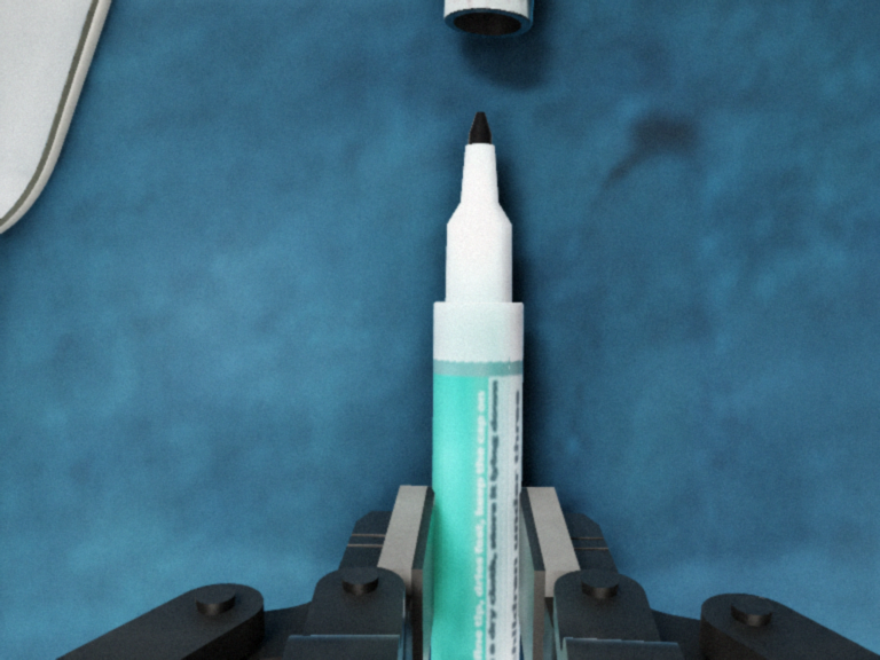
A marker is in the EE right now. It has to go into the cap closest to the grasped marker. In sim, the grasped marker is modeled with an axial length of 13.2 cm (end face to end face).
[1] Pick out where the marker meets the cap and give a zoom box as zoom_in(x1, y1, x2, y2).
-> zoom_in(330, 0, 700, 370)
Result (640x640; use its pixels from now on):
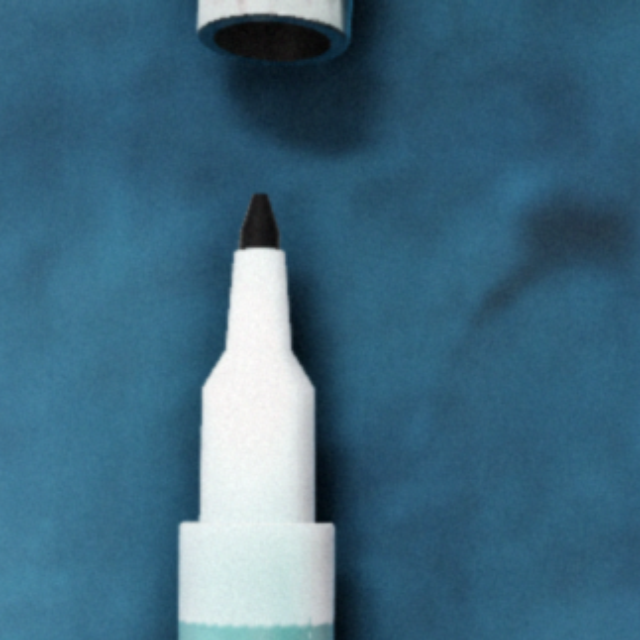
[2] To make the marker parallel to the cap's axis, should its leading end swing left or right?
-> Right
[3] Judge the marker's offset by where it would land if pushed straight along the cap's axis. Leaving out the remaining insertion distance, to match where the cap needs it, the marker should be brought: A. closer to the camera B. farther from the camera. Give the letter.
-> B
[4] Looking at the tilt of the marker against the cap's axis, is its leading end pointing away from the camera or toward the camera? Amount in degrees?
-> 0°
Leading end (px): (260, 194)
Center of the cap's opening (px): (272, 41)
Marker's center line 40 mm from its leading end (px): (256, 580)
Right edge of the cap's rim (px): (331, 45)
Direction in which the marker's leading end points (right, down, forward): [0.01, -1.00, -0.03]
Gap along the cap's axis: 16.4 mm
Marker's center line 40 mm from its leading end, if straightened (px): (232, 579)
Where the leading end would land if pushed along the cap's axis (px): (271, 35)
